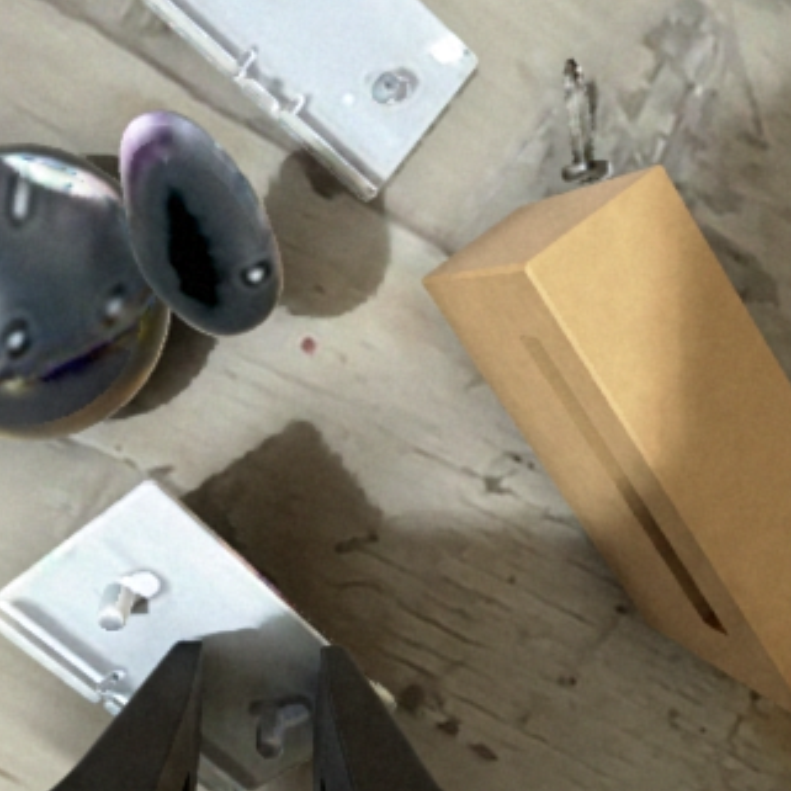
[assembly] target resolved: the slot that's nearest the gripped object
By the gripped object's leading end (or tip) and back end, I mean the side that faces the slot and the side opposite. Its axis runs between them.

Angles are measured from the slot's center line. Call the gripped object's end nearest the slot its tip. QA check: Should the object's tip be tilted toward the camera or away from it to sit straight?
The tip should be tilted 21° away from the camera.
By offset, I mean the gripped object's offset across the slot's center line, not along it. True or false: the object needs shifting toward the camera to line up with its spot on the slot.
False
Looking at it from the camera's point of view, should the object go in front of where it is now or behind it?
behind
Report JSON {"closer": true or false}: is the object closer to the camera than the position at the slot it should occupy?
{"closer": true}
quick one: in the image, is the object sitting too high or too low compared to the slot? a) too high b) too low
a
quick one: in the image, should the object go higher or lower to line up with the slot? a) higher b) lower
b
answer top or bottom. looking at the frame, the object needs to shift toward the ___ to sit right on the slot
bottom
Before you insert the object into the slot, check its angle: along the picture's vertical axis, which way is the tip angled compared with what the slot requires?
Down
